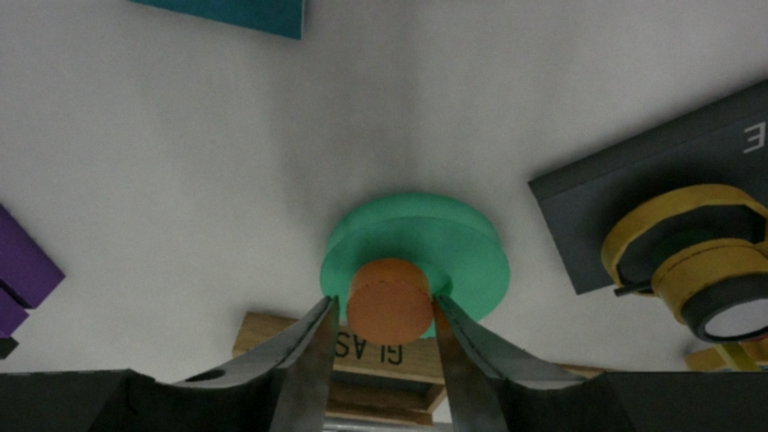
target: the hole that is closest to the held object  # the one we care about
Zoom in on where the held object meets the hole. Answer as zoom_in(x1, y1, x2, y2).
zoom_in(300, 200, 530, 430)
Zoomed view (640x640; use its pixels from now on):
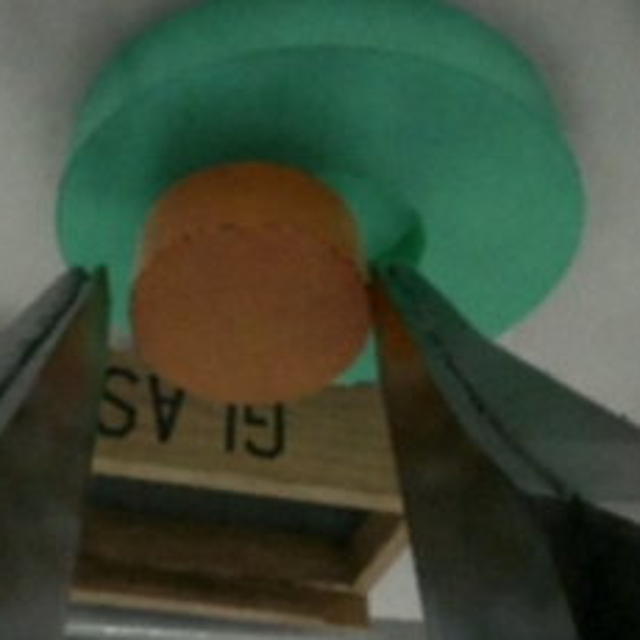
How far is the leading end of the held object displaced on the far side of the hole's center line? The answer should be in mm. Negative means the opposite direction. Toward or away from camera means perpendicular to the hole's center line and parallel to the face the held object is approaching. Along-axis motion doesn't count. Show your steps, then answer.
Leading end at (250, 252), hole at (316, 246)
Gap along the axis ≈ 8.3 mm
Pushed straight in, it lands at (250, 212)
Its miss has a component of 34.9 px to the near side
Scale that way ≈ 3.78 px/mm
Offset = 34.9 / 3.78 = 9.2 mm
Final answer: -9.2
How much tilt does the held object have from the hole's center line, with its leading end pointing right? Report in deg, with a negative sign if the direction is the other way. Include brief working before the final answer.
Leading end at (250, 252)
10 mm back along its center line: (250, 296)
If it were straight, that would be at (249, 305)
The difference has a component of 1.1 px right
At about 6.57 px/mm, that's 1.1 / 6.57 = 0.2 mm
Its tail end leans asin(0.2 / 10) = 1° that way, so its leading end points left
Final answer: -1
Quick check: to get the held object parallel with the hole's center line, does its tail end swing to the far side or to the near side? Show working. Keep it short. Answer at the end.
If it were straight, the held object would be seen about 52° from end-on
It's seen about 41° from end-on
Its tail end leans 52 - 41 = 11° to the near side, so its leading end points to the far side
Final answer: Far side
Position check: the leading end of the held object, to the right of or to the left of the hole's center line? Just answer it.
Left
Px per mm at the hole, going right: 5.8
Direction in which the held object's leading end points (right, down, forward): [0.01, -0.48, 0.88]
